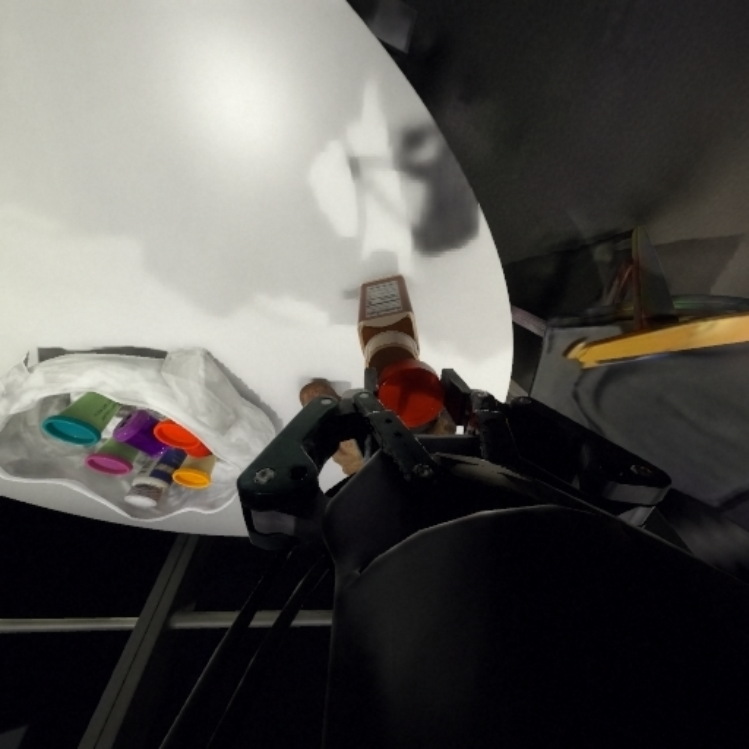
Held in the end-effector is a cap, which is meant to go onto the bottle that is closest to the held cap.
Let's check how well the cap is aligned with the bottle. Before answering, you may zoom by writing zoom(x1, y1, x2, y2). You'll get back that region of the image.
zoom(330, 300, 480, 450)
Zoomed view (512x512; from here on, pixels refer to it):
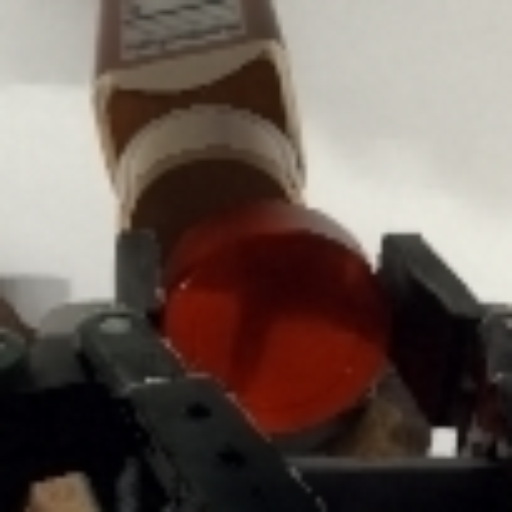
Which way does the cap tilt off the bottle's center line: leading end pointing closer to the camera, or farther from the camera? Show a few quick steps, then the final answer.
Leading end at (265, 302)
10 mm back along its center line: (272, 326)
If it were straight, that would be at (271, 339)
The difference has a component of 10.6 px closer to the camera
At about 3.45 px/mm, that's 10.6 / 3.45 = 3.1 mm
Its tail end leans asin(3.1 / 10) = 18° that way, so its leading end points farther from the camera
Final answer: farther
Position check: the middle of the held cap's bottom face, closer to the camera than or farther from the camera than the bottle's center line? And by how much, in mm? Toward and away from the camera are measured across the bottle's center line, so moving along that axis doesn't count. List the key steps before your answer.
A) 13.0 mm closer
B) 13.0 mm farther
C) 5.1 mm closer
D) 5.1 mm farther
Leading end at (265, 302), bottle at (212, 223)
Gap along the axis ≈ 11.6 mm
Pushed straight on, it lands at (258, 263)
Its miss has a component of 46.2 px farther from the camera
Scale that way ≈ 3.55 px/mm
Offset = 46.2 / 3.55 = 13.0 mm
Final answer: B
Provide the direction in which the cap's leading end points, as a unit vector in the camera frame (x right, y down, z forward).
[-0.02, -0.41, 0.91]
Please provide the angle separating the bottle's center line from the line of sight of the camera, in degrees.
41 degrees
